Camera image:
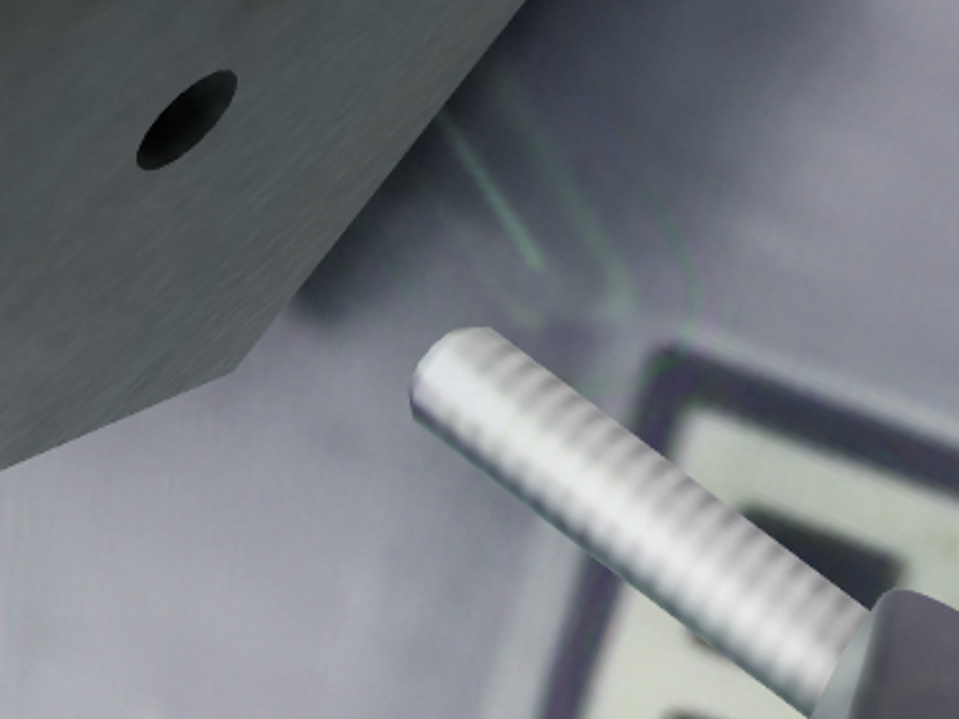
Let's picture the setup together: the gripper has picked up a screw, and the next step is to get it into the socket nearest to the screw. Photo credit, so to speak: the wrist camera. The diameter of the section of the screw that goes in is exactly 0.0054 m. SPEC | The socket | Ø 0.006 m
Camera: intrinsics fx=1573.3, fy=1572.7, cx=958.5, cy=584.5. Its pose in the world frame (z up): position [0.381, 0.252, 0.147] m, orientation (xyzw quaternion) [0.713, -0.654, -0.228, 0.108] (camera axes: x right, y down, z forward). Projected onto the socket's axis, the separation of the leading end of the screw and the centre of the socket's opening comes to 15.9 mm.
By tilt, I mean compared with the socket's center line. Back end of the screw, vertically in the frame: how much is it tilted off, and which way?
4°, up

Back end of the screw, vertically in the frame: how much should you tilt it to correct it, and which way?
4°, down

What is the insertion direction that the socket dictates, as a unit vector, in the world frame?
[0.65, 0.76, 0.00]

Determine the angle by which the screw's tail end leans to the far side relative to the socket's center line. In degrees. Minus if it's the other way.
-15

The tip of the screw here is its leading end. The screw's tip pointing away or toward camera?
away

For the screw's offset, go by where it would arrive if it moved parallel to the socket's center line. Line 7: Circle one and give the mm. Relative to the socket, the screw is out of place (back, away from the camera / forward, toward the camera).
Forward, toward the camera, 4 mm

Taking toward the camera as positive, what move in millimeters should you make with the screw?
-4 mm

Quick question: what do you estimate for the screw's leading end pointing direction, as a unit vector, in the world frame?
[0.47, 0.87, -0.17]

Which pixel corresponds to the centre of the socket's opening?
[187, 120]

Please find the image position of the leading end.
[440, 365]

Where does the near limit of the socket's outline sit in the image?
[169, 104]

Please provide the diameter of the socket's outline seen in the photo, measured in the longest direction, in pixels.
134 px

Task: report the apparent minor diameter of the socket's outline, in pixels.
47 px

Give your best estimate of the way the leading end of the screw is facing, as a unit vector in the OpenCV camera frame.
[-0.80, -0.60, 0.06]
